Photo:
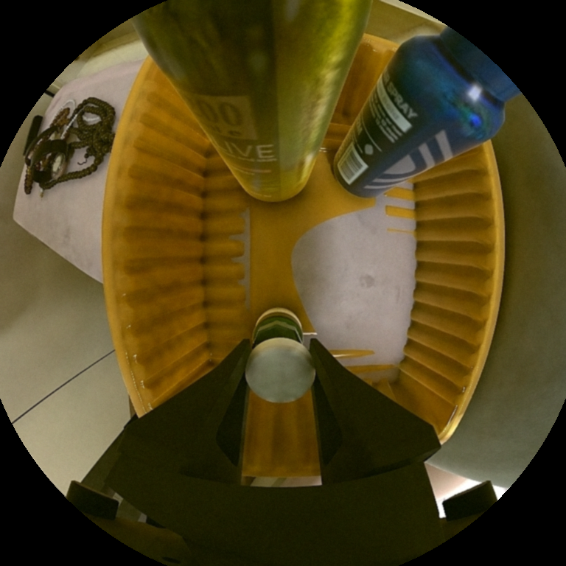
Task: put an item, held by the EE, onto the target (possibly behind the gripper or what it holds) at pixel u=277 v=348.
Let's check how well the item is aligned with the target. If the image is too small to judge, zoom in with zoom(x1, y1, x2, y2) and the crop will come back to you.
zoom(210, 280, 340, 410)
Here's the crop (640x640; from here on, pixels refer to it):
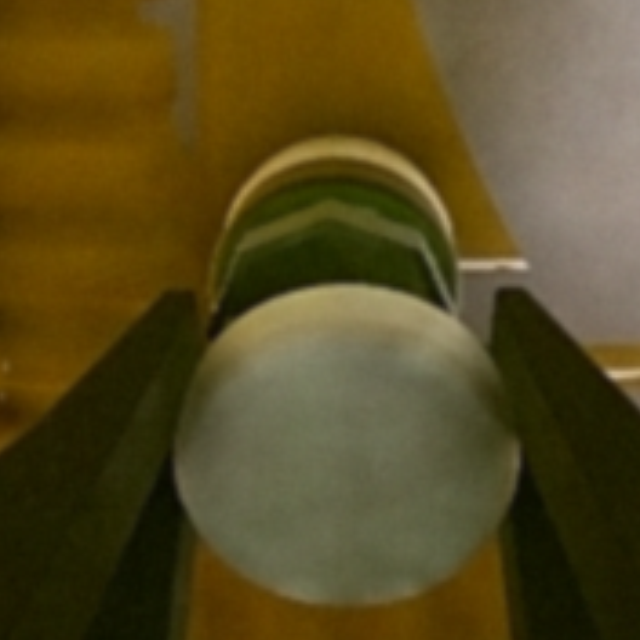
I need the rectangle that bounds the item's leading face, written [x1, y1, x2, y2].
[185, 283, 509, 559]
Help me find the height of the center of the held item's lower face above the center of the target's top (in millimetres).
11.4
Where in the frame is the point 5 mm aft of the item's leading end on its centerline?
(346, 457)
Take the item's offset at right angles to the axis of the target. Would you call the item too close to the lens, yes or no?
No
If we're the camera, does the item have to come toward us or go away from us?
toward us
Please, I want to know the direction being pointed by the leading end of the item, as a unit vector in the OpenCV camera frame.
[0.00, -0.13, 0.99]
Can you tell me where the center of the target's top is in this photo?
(332, 335)
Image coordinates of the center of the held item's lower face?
(347, 431)
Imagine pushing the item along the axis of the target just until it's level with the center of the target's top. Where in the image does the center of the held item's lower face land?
(348, 379)
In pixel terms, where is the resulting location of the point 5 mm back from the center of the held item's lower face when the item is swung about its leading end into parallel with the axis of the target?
(346, 457)
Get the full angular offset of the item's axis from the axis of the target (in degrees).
0.2
